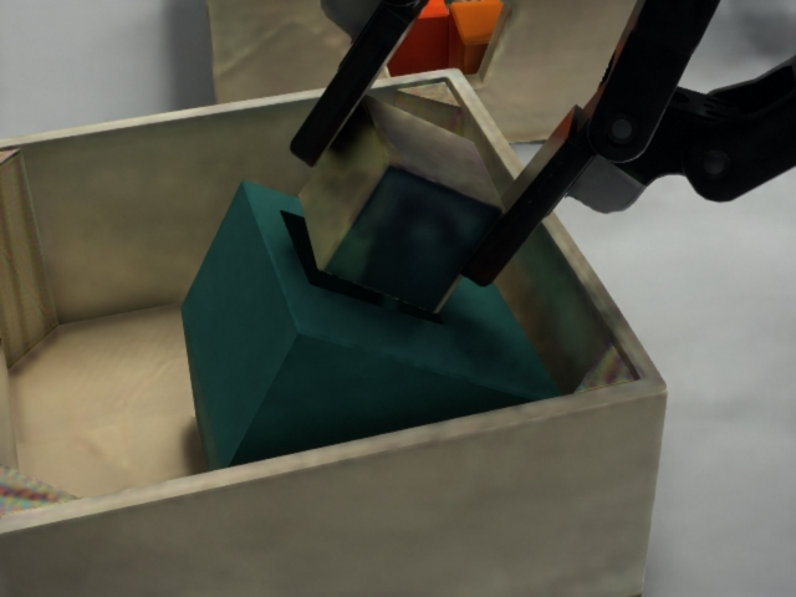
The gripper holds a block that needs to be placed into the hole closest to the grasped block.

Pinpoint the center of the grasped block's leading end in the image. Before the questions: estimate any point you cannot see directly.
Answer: (366, 254)
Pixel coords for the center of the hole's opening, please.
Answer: (360, 266)
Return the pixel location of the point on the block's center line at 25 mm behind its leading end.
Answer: (426, 160)
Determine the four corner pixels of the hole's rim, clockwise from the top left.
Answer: (279, 209), (404, 250), (445, 326), (309, 284)
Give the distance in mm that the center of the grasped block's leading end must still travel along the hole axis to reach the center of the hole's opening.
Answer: 4.2 mm
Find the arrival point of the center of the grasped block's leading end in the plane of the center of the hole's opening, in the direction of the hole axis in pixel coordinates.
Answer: (357, 271)
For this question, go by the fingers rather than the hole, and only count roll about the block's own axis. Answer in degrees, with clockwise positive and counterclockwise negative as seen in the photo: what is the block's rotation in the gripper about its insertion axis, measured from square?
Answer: -25°
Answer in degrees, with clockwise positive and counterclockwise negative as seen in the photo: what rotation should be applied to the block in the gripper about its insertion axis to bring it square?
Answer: +25°
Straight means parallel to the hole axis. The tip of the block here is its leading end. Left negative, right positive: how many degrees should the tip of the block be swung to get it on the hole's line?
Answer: 4°
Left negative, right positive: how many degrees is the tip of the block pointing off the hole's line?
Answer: -4°
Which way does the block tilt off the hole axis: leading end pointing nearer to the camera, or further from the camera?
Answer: Further
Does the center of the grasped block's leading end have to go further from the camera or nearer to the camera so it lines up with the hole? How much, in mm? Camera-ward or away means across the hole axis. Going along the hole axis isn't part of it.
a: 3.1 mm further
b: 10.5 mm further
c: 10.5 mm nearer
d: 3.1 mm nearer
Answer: a
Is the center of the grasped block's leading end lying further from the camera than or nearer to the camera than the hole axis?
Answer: Nearer
